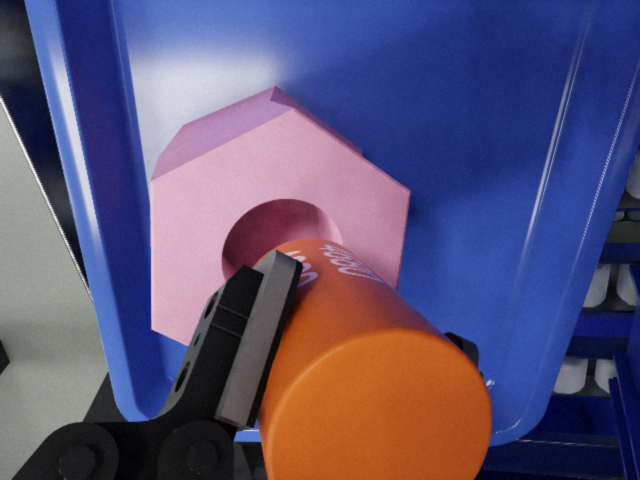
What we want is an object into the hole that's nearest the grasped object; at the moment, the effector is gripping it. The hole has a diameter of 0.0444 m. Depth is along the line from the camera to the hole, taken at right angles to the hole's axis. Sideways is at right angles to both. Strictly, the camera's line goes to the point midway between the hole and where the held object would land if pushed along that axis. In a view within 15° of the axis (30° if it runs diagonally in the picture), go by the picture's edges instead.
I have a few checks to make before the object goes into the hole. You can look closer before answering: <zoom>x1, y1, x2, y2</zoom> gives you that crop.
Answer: <zoom>80, 90, 470, 480</zoom>
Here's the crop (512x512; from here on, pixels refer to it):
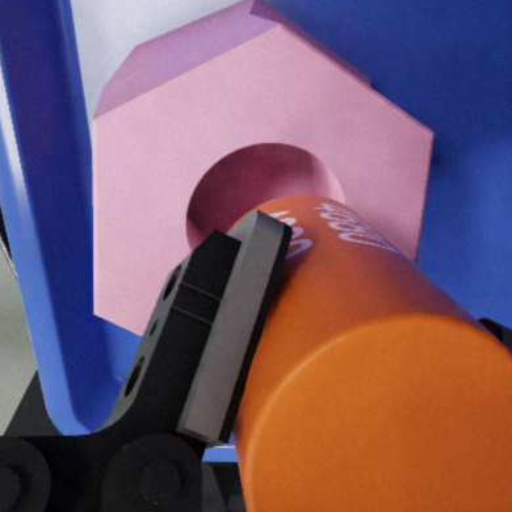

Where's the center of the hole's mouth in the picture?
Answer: (268, 222)

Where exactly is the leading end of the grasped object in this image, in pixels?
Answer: (298, 281)

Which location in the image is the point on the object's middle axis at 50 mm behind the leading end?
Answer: (353, 378)

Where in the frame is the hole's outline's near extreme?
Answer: (231, 152)

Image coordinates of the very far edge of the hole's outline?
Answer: (302, 286)

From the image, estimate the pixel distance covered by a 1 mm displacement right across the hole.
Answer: 3.7

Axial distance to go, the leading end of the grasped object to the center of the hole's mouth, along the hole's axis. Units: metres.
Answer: 0.0251 m

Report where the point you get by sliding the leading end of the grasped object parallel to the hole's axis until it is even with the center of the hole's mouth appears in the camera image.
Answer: (279, 244)

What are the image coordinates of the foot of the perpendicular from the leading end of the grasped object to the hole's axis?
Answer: (286, 256)

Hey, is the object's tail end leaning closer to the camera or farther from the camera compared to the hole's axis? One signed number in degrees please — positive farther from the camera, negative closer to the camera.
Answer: -4.9

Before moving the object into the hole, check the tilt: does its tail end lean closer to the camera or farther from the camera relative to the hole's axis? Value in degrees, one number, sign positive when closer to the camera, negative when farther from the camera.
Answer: 4.9

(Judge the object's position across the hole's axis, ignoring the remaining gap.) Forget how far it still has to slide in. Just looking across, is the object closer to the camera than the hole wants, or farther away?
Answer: farther away

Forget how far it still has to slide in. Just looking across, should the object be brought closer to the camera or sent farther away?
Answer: closer

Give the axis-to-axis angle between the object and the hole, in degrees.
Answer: 4.9°
